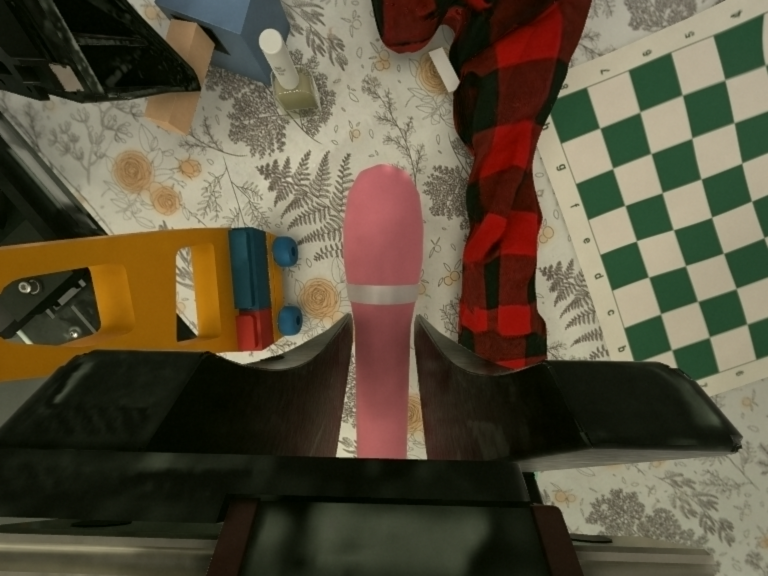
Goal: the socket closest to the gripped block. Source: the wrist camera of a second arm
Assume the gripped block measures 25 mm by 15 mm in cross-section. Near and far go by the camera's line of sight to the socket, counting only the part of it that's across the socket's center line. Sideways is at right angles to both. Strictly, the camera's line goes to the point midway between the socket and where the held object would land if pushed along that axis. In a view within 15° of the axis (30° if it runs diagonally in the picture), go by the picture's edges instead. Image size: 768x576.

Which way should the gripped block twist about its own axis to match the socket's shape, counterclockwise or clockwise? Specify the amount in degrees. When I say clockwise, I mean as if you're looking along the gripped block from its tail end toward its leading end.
Clockwise, 11 deg
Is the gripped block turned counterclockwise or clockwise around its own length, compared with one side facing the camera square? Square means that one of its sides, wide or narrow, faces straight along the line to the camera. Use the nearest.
Clockwise
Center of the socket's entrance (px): (202, 36)
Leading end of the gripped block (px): (193, 31)
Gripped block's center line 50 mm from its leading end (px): (175, 95)
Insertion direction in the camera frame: [0.33, -0.94, -0.07]
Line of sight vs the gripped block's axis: 65 deg
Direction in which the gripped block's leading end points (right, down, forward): [0.33, -0.94, -0.05]
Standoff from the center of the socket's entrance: 2 mm
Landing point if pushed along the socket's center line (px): (194, 29)
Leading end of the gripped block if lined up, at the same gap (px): (201, 38)
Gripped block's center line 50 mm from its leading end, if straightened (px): (176, 96)
